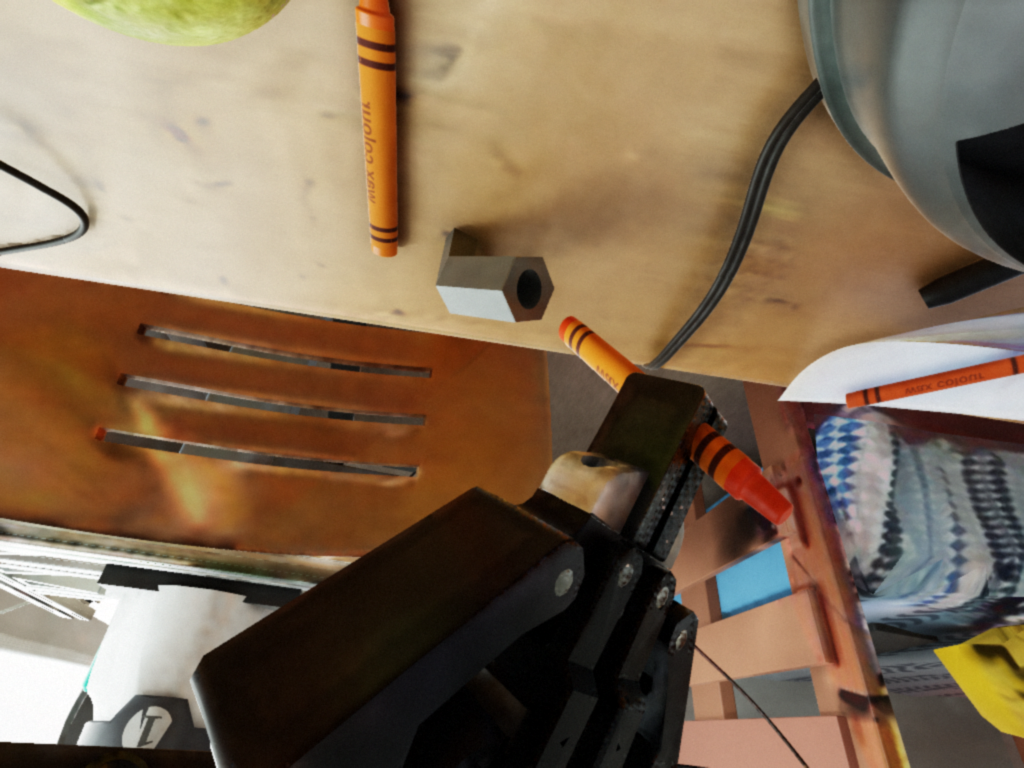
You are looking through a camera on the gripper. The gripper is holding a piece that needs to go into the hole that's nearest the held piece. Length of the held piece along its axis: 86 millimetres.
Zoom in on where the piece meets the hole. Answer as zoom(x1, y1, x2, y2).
zoom(510, 220, 700, 410)
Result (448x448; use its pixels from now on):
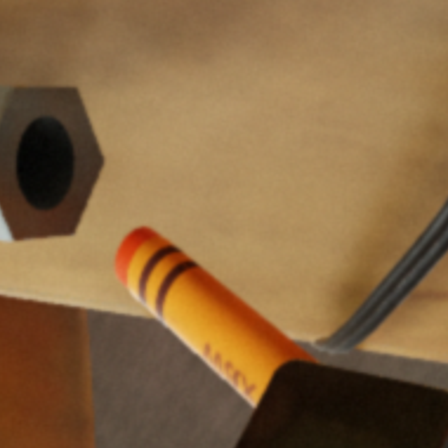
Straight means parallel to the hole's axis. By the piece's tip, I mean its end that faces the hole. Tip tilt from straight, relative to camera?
14° away from the camera.
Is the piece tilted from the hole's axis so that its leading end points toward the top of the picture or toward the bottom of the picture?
up
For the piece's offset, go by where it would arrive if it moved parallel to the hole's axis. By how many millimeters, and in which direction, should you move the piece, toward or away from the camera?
15.2 mm toward the camera
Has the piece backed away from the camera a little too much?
Yes
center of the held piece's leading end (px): (134, 253)
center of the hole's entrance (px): (45, 163)
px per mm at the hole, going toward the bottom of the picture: 7.9
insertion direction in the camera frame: [-0.66, -0.18, 0.73]
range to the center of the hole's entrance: 15.7 cm
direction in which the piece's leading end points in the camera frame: [-0.41, -0.51, 0.76]
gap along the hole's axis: 3.3 mm
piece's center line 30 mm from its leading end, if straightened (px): (322, 280)
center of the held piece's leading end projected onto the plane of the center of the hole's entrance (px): (116, 251)
